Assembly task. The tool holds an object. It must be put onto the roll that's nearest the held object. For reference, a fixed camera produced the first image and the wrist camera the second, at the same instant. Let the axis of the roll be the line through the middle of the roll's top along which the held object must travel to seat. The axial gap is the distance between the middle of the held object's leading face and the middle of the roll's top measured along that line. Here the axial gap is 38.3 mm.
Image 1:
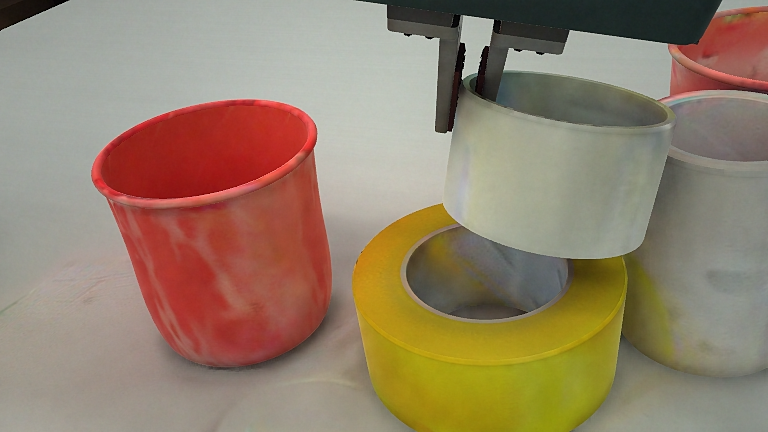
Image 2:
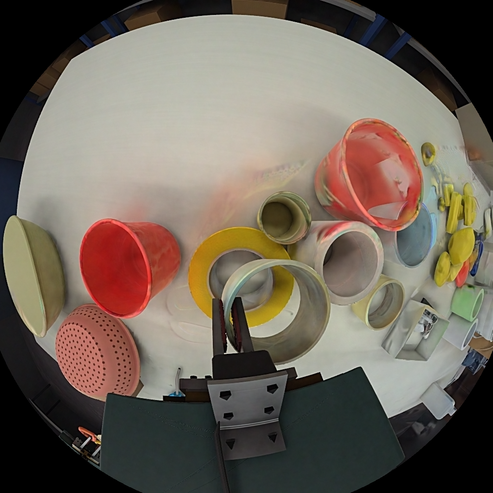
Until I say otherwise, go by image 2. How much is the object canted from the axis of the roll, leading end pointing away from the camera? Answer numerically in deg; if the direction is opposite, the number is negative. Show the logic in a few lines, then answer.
Leading end at (264, 301)
50 mm back along its center line: (281, 316)
If it were straight, that would be at (269, 327)
The difference has a component of 9.1 px closer to the camera
At about 1.05 px/mm, that's 9.1 / 1.05 = 8.7 mm
Its rear end leans asin(8.7 / 50) = 10° that way, so its leading end points farther from the camera
Final answer: 10
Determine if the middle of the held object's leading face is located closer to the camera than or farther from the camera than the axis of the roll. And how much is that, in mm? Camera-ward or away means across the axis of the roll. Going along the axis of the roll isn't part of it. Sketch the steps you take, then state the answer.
Image 2: leading end at (264, 301), roll at (240, 282)
Image 1: leading end at (541, 212), roll at (485, 266)
Let g be the gap along the axis, d the offset away from image 2's camera, and s the offset to the right in image 2
s ≈ 26.3 mm
In image 2 it looks 17.8 mm out along the axis: 0.32 g + 0.93 d - 0.17 s = 17.8
In image 1 it looks 23.9 mm out along the axis: 0.8 g - 0.6 d - 0.02 s = 23.9
Solving: g = 38.5 mm, d = 10.7 mm
Final answer: 10.7 mm farther
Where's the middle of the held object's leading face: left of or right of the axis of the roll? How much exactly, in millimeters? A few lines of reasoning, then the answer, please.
Leading end at (264, 301), roll at (240, 282)
Gap along the axis ≈ 38.3 mm
Pushed straight on, it lands at (262, 289)
Its miss has a component of 21.2 px right
Scale that way ≈ 0.81 px/mm
Offset = 21.2 / 0.81 = 26.2 mm
Final answer: 26.2 mm right
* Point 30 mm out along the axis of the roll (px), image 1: (483, 216)
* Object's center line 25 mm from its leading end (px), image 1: (552, 160)
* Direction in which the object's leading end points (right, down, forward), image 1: [-0.11, 0.91, 0.40]
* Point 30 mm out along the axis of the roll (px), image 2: (239, 290)
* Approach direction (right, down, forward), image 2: [0.01, -0.13, 0.99]
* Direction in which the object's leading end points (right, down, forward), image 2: [-0.17, 0.06, 0.98]
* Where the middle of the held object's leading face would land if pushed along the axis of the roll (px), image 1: (540, 279)
